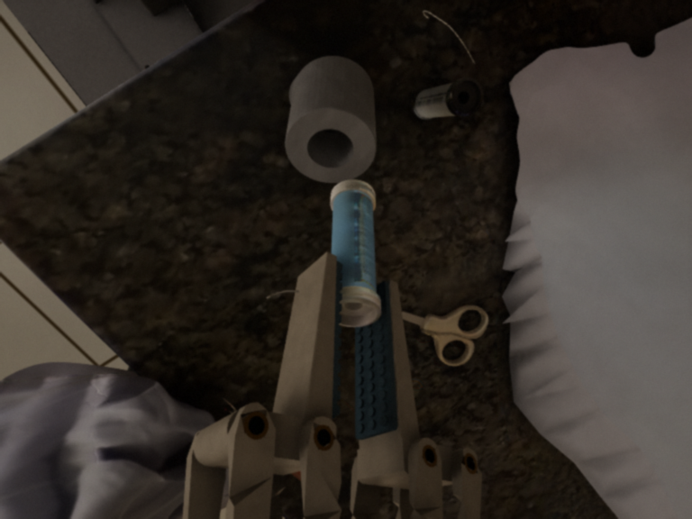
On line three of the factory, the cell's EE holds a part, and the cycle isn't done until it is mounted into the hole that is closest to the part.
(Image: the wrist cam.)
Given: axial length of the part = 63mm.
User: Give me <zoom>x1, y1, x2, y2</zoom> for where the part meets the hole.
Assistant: <zoom>230, 40, 510, 320</zoom>
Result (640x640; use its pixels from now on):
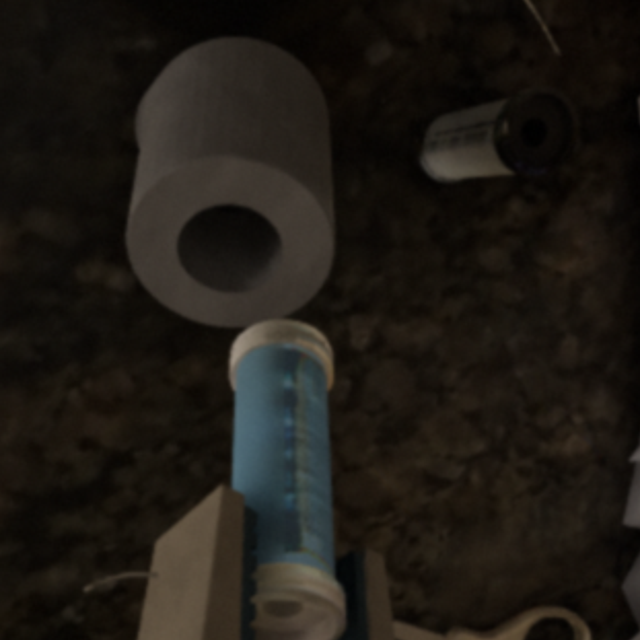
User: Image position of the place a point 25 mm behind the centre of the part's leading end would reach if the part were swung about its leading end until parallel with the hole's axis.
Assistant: [281, 454]
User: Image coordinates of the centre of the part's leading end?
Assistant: [282, 356]
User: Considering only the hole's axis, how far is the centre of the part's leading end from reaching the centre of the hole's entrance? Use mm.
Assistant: 30.8 mm
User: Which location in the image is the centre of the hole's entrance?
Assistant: [230, 250]
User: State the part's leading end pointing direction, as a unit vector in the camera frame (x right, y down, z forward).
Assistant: [0.01, -0.80, 0.60]
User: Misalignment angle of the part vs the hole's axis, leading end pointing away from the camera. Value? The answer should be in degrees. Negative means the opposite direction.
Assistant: 0.3
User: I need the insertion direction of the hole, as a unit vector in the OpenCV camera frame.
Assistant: [0.01, -0.80, 0.60]
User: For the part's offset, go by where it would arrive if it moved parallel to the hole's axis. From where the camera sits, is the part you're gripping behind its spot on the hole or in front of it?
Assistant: Behind
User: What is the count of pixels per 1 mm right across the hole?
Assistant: 4.6
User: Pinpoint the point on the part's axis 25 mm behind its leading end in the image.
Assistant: [282, 453]
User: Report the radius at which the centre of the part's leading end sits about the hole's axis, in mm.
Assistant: 11.3
